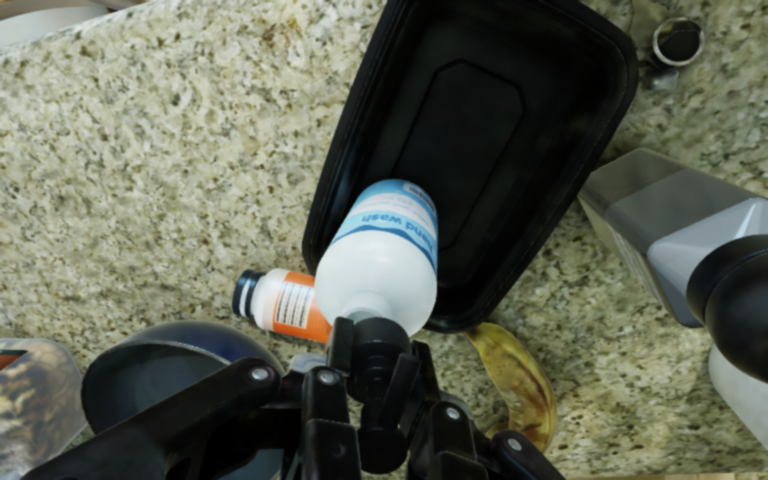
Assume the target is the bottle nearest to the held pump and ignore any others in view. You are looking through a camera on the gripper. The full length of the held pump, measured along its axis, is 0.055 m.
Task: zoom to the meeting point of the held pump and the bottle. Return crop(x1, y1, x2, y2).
crop(300, 160, 620, 480)
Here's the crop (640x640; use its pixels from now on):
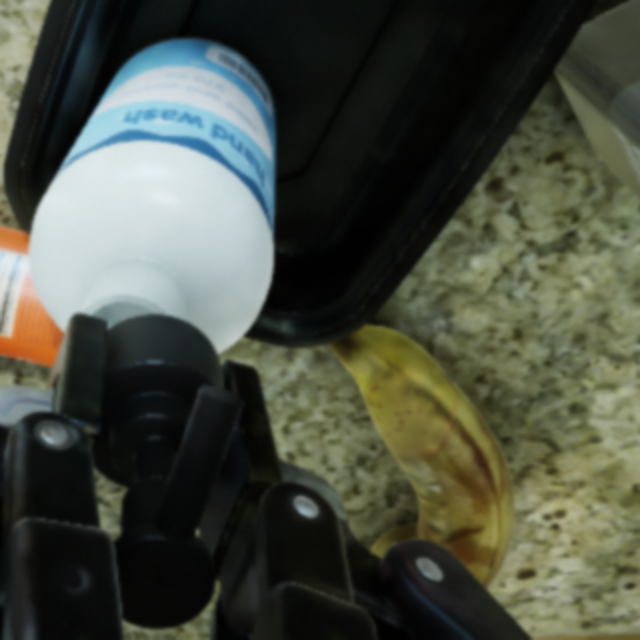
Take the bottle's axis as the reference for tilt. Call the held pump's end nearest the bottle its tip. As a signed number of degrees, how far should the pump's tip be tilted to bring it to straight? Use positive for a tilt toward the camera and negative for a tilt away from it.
+8.7°
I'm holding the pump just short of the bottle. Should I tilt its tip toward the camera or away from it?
Toward the camera.
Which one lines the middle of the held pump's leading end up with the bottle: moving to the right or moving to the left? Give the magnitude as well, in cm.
Left, 0.73 cm
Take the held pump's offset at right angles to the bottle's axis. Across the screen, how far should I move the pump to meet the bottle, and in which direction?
7.3 mm to the left
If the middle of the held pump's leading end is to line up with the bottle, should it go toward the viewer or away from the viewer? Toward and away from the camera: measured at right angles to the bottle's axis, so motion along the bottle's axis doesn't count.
Away
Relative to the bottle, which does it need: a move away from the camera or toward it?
away
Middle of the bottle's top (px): x=127, y=338
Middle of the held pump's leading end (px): x=153, y=374
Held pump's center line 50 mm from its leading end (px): x=157, y=560
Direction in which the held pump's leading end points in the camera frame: [-0.03, -0.28, 0.96]
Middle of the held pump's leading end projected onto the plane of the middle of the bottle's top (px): x=165, y=316
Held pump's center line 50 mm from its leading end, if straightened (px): x=107, y=590
